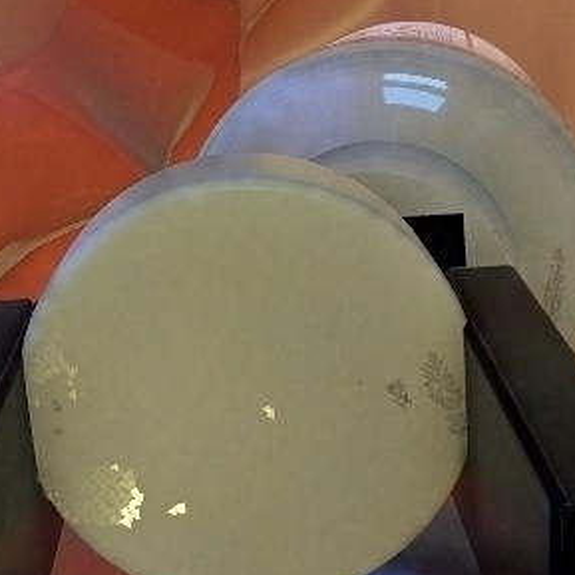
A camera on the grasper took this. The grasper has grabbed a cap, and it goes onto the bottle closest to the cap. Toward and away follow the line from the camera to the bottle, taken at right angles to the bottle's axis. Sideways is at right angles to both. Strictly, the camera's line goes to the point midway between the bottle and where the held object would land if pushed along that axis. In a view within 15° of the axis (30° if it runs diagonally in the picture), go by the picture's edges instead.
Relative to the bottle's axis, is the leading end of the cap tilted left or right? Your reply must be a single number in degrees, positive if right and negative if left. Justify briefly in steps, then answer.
Leading end at (247, 356)
10 mm back along its center line: (248, 398)
If it were straight, that would be at (224, 397)
The difference has a component of 22.9 px right
At about 11.65 px/mm, that's 22.9 / 11.65 = 2.0 mm
Its rear end leans asin(2.0 / 10) = 12° that way, so its leading end points left
Final answer: -12
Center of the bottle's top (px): (369, 313)
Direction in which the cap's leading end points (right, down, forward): [0.00, -0.23, 0.97]
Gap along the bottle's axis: 15.0 mm
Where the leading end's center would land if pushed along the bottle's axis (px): (274, 307)
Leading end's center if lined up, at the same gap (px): (356, 364)
